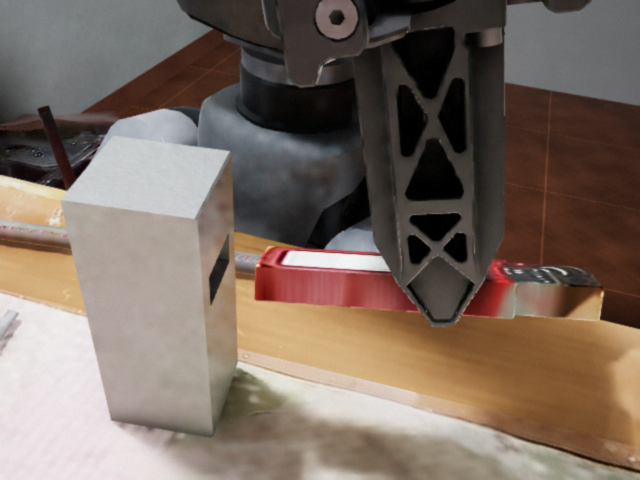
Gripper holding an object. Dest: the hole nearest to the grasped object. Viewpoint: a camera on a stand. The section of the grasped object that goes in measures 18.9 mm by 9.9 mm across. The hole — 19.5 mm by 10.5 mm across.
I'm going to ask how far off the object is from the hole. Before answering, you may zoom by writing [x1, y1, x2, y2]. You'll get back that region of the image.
[160, 70, 450, 360]
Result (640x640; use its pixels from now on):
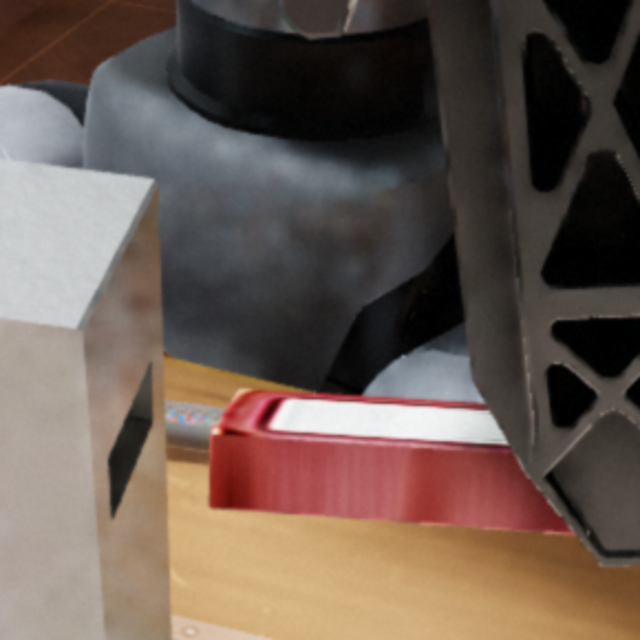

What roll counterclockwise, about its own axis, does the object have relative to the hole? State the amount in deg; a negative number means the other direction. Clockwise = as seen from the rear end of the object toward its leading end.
-23

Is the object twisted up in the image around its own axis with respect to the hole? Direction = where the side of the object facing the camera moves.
yes

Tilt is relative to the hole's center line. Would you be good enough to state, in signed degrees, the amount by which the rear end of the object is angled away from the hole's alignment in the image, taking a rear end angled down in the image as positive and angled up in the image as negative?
-5°

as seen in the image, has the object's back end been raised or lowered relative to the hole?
it's been raised.

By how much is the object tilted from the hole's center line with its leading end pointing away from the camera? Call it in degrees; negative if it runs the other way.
4

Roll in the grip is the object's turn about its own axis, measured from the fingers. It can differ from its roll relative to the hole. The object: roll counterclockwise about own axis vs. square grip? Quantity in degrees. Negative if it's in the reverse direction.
-15

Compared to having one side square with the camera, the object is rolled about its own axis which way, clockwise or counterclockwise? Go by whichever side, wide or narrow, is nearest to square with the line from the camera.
counterclockwise
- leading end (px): (217, 445)
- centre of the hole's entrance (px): (132, 439)
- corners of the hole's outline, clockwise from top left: (151, 359), (153, 421), (111, 523), (107, 458)
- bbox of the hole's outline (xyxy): [107, 359, 153, 523]
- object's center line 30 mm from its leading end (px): (459, 461)
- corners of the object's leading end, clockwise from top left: (235, 387), (235, 459), (198, 509), (198, 430)
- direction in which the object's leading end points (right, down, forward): [-0.99, -0.06, 0.14]
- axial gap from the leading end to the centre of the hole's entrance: 10.8 mm
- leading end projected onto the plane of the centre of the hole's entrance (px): (133, 433)
